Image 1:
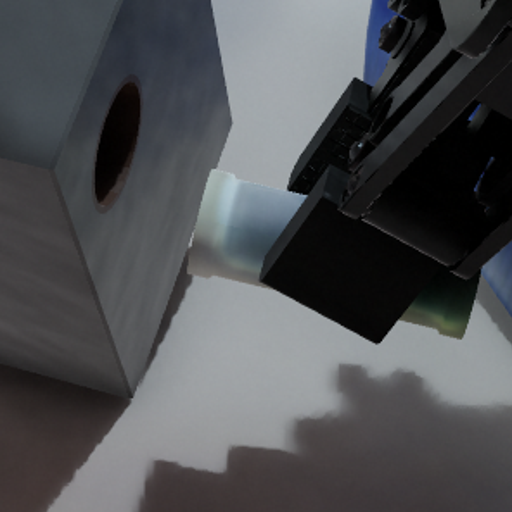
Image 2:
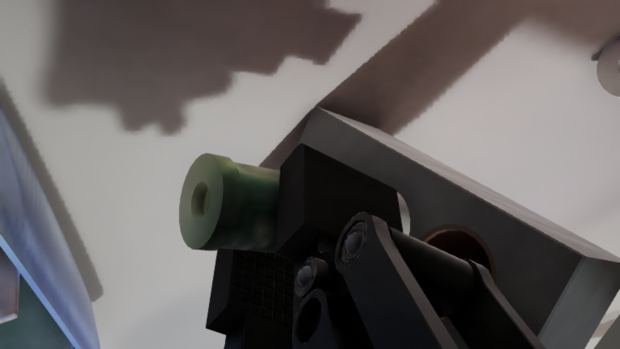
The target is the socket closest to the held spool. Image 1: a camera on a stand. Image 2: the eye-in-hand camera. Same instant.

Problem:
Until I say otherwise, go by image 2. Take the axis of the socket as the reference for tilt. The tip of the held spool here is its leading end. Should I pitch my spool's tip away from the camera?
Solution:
Yes.
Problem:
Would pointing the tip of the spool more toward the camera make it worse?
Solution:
Yes
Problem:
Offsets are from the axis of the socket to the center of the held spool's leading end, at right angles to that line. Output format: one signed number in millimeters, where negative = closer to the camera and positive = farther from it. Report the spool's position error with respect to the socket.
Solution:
8.6
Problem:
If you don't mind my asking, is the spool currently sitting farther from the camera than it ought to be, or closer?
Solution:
farther
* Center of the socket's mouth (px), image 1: (117, 144)
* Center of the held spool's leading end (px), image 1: (200, 221)
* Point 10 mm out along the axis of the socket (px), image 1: (187, 160)
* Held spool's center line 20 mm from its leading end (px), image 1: (341, 254)
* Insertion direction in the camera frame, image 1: [-0.94, -0.22, 0.27]
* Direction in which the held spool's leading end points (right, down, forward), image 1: [-0.97, -0.23, 0.10]
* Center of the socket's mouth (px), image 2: (449, 274)
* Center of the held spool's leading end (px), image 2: (381, 226)
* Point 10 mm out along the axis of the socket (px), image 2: (420, 271)
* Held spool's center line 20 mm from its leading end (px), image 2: (296, 214)
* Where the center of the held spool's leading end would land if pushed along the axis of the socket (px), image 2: (416, 232)
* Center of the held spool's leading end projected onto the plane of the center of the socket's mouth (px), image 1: (121, 202)
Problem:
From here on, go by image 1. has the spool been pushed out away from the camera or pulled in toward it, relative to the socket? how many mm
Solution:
pushed out away from the camera, 8.4 mm
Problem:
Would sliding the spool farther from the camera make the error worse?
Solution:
Yes
